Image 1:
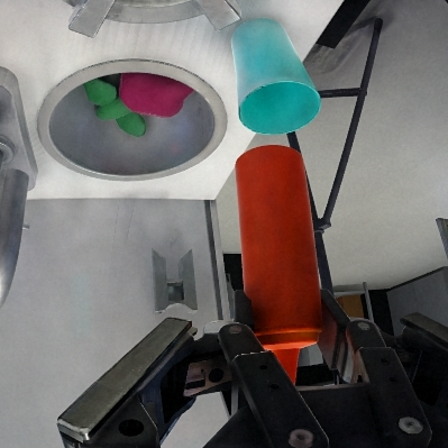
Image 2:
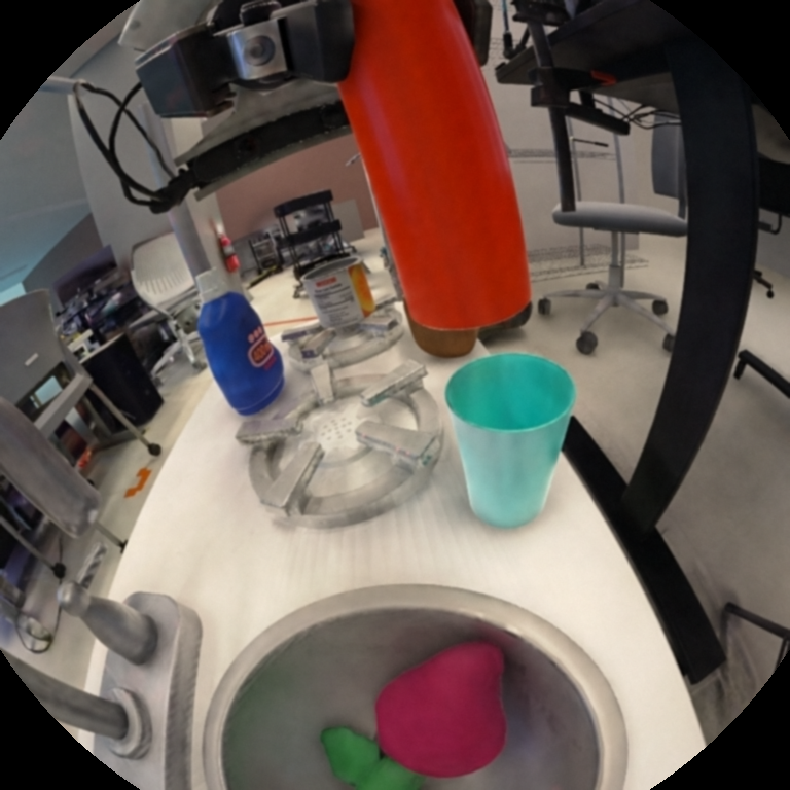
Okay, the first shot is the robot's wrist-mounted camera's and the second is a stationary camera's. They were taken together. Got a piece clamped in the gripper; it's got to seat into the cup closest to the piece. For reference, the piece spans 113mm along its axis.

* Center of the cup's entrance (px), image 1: [280, 110]
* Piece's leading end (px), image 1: [269, 162]
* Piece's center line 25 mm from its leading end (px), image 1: [273, 206]
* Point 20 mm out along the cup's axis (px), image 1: [287, 137]
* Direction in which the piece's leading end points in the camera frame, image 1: [-0.03, -0.96, 0.27]
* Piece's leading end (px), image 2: [470, 301]
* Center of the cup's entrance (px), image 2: [510, 385]
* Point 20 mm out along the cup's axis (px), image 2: [508, 336]
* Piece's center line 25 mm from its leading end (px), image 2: [451, 217]
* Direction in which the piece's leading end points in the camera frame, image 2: [0.28, 0.76, 0.59]
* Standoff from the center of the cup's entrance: 36 mm
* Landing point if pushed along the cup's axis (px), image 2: [480, 400]
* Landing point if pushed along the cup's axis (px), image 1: [257, 111]

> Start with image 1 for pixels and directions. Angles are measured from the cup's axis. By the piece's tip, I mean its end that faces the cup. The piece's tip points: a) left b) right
b

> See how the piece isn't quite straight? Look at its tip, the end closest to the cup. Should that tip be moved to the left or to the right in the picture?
Left

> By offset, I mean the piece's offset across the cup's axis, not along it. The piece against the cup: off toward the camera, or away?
toward the camera

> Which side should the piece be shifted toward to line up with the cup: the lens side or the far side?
the far side

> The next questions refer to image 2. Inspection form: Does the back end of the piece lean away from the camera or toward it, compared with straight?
The back end leans 3° toward the camera.
